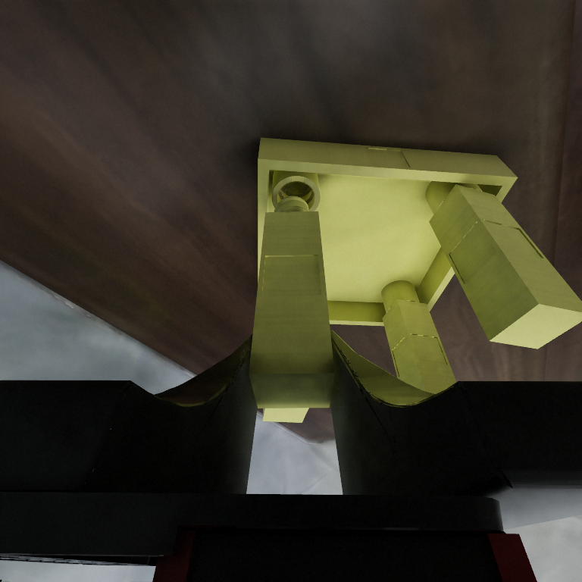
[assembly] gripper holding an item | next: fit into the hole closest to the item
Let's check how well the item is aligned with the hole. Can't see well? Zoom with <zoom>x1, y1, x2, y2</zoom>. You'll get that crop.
<zoom>200, 150, 380, 330</zoom>
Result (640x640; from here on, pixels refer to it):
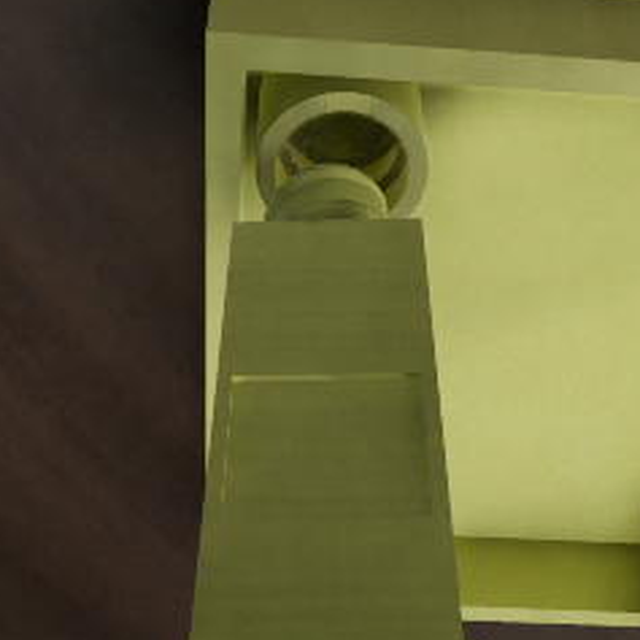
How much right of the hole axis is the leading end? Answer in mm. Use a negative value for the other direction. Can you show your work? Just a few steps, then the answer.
Leading end at (330, 210), hole at (341, 173)
Gap along the axis ≈ 7.8 mm
Pushed straight in, it lands at (329, 186)
Its miss has a component of 12.7 px left
Scale that way ≈ 5.39 px/mm
Offset = 12.7 / 5.39 = 2.4 mm
=> -2.4
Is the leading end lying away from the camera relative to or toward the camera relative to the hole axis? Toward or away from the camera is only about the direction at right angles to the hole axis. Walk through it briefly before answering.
Leading end at (330, 210), hole at (341, 173)
Gap along the axis ≈ 7.8 mm
Pushed straight in, it lands at (329, 186)
Its miss has a component of 12.9 px away from the camera
Scale that way ≈ 4.75 px/mm
Offset = 12.9 / 4.75 = 2.7 mm
=> Away
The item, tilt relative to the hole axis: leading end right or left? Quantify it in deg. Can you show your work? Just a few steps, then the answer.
Leading end at (330, 210)
50 mm back along its center line: (330, 395)
If it were straight, that would be at (334, 399)
The difference has a component of 4.2 px left
At about 6.59 px/mm, that's 4.2 / 6.59 = 0.6 mm
Its tail end leans asin(0.6 / 50) = 1° that way, so its leading end points right
=> 1° right
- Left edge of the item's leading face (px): (273, 212)
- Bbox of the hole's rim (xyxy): [274, 111, 409, 230]
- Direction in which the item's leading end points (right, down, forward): [0.00, -0.74, 0.68]
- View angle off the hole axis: 32°
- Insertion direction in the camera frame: [-0.01, -0.75, 0.67]
